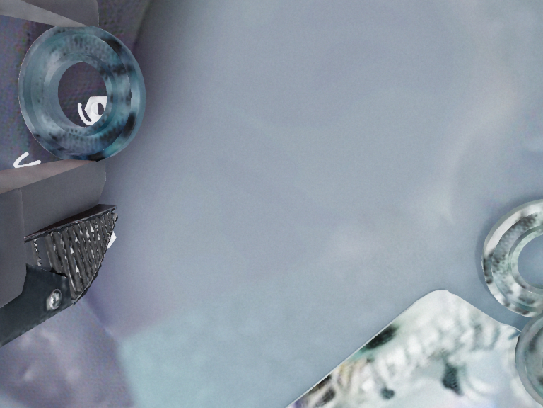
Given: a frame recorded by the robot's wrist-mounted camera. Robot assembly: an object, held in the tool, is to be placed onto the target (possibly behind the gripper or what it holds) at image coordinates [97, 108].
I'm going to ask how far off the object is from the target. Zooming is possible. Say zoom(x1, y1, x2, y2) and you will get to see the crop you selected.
zoom(20, 0, 210, 190)
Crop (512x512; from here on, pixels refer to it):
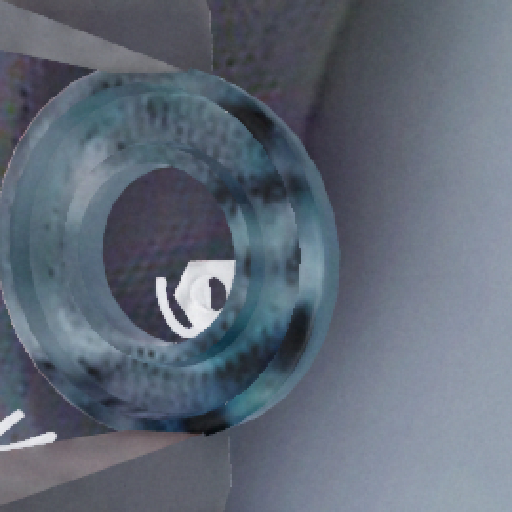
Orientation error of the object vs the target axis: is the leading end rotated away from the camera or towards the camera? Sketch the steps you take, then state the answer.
If it were straight, the object would be seen about 24° from end-on
It's seen about 33° from end-on
Its tail end leans 33 - 24 = 9° away from the camera, so its leading end points towards the camera
=> Towards
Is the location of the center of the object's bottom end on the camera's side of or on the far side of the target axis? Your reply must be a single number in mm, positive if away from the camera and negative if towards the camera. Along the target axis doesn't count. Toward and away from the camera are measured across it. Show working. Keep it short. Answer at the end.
Leading end at [178, 256], target at [208, 292]
Gap along the axis ≈ 4.7 mm
Pushed straight on, it lands at [193, 257]
Its miss has a component of 13.8 px away from the camera
Scale that way ≈ 7.13 px/mm
Offset = 13.8 / 7.13 = 1.9 mm
=> +1.9
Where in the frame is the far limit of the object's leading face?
[24, 254]
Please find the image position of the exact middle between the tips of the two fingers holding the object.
[206, 256]
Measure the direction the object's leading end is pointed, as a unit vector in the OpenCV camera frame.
[0.24, -0.17, 0.96]
